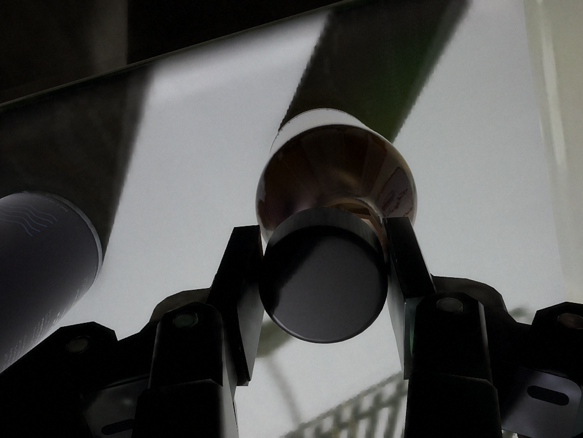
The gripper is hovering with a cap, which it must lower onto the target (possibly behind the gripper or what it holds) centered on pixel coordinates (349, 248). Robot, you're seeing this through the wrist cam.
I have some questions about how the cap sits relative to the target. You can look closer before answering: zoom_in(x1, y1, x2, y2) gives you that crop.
zoom_in(180, 130, 420, 370)
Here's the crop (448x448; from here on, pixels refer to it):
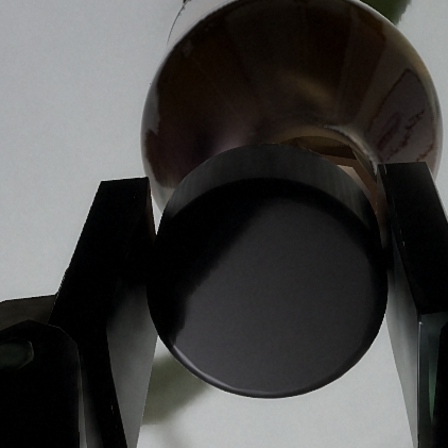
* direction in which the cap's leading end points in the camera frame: [0.08, -0.31, 0.95]
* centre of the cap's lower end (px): (268, 248)
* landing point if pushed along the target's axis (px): (258, 182)
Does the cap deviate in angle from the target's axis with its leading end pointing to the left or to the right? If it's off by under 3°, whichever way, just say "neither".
right
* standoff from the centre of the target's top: 32.9 mm
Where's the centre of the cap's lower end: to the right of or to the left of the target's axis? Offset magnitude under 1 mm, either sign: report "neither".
left
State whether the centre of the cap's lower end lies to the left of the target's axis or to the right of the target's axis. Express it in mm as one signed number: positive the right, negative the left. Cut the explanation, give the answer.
-8.2
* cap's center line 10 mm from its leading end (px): (266, 279)
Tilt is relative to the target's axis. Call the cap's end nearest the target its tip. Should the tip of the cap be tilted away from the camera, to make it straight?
Yes
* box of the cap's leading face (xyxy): [158, 142, 380, 347]
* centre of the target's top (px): (316, 221)
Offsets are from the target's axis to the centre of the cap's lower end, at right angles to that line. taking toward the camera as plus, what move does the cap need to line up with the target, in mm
-9.0 mm
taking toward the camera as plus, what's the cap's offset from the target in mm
+9.0 mm
